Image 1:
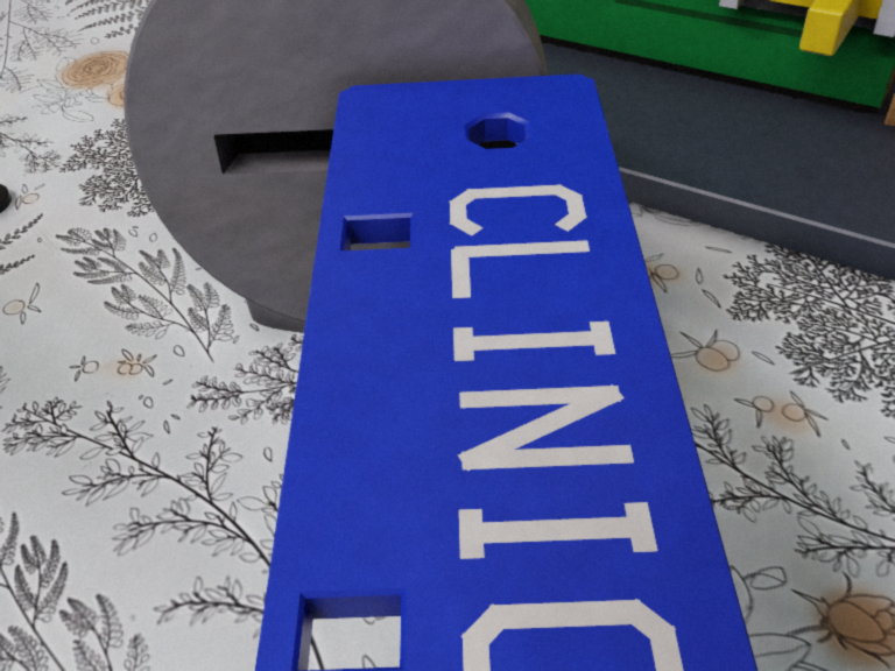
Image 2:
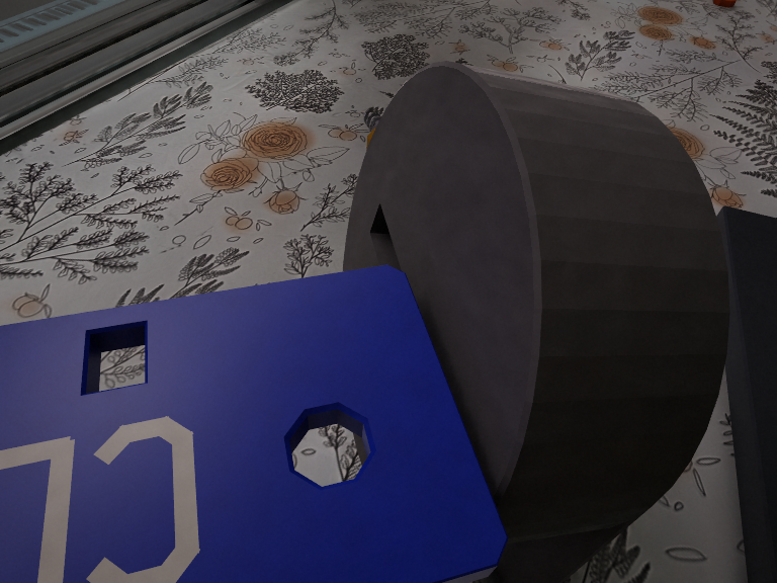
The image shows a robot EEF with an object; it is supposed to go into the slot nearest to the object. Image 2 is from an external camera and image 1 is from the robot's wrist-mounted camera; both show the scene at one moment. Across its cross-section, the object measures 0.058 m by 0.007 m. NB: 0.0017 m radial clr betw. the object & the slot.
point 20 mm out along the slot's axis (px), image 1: [323, 181]

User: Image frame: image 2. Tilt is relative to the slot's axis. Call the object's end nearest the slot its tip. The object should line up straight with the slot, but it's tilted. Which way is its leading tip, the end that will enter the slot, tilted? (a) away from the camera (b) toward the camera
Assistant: b
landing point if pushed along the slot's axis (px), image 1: [466, 88]
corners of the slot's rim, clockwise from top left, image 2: [379, 202], [444, 407], [426, 434], [369, 232]
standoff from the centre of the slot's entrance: 4 mm

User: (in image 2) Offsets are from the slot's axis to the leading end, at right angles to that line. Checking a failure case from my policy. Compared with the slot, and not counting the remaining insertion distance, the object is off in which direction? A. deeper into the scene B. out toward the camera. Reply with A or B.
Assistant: B

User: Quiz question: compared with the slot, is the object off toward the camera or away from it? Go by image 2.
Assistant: Toward it
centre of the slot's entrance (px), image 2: [400, 304]
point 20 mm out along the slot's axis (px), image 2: [316, 302]
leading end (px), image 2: [445, 393]

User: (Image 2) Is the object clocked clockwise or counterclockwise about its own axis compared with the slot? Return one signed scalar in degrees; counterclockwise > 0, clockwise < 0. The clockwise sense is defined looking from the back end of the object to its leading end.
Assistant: -1.2
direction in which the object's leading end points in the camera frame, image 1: [-0.02, -0.72, 0.70]
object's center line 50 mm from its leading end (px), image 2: [146, 458]
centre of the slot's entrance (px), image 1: [338, 149]
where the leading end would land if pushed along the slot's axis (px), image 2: [464, 392]
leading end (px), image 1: [466, 93]
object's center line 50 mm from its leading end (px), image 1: [474, 228]

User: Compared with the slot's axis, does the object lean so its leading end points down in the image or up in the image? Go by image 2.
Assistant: up

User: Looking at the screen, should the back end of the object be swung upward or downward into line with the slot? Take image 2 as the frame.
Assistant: upward
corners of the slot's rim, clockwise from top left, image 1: [213, 134], [460, 123], [463, 165], [222, 174]

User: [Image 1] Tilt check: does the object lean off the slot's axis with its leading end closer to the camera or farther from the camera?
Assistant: closer

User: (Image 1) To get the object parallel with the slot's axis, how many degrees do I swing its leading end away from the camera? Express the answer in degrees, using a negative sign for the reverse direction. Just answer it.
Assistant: +10.6
